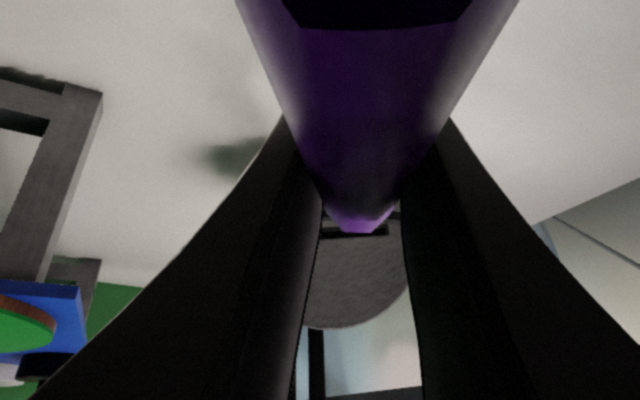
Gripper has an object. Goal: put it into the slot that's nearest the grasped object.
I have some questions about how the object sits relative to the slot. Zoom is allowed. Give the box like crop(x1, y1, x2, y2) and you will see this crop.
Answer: crop(150, 0, 530, 380)
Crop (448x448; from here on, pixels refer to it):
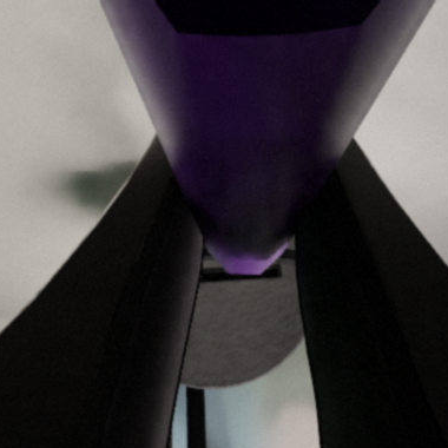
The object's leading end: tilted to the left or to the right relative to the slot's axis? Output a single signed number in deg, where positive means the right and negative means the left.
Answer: 1
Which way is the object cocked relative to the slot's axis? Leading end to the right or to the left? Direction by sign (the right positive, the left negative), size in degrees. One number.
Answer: 1
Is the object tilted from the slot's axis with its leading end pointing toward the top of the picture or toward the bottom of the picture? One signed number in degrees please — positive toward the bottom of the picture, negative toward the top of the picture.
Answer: -5
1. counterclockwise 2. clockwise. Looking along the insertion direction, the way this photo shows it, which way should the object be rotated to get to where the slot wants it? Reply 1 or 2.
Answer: 1
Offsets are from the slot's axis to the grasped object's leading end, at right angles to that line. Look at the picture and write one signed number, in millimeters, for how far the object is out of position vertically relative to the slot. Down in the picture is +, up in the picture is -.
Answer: +1 mm
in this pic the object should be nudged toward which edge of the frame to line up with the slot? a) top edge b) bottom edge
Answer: a
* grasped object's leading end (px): [242, 275]
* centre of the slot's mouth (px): [210, 274]
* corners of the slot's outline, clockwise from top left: [140, 272], [280, 263], [282, 277], [140, 286]
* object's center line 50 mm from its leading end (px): [243, 261]
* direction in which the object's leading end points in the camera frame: [0.09, 0.20, 0.98]
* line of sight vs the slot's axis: 11 degrees
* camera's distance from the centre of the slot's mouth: 22.8 cm
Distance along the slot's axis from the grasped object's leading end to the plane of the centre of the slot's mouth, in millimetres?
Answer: Can't tell exactly from nearly end-on: roughly 0 to 16 mm. A side view would settle it.
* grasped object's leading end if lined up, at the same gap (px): [210, 273]
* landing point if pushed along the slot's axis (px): [242, 276]
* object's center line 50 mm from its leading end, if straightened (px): [244, 251]
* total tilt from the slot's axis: 5 degrees
